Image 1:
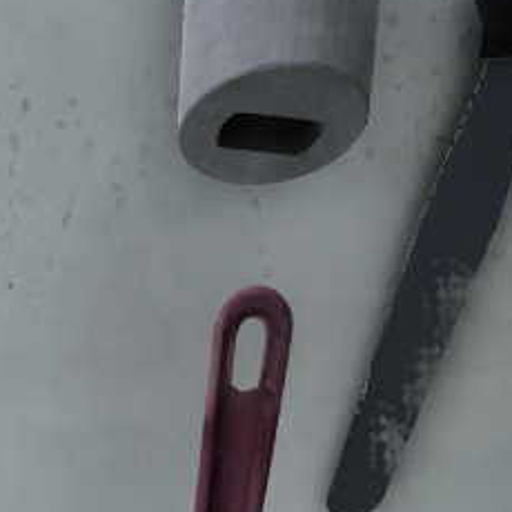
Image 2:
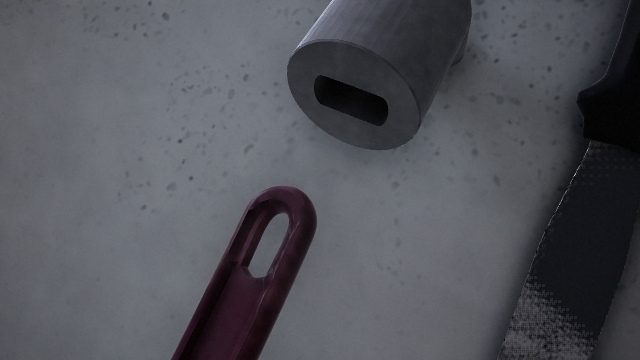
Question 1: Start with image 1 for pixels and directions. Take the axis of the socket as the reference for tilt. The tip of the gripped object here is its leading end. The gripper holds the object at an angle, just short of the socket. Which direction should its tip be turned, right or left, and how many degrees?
Left, 3 degrees

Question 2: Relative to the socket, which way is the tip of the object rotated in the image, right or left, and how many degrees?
Right, 3 degrees

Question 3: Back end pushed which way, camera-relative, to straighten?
Toward the camera.

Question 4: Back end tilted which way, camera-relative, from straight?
Away from the camera.

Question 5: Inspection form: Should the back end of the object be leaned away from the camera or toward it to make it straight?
The back end should be leaned 14° toward the camera.
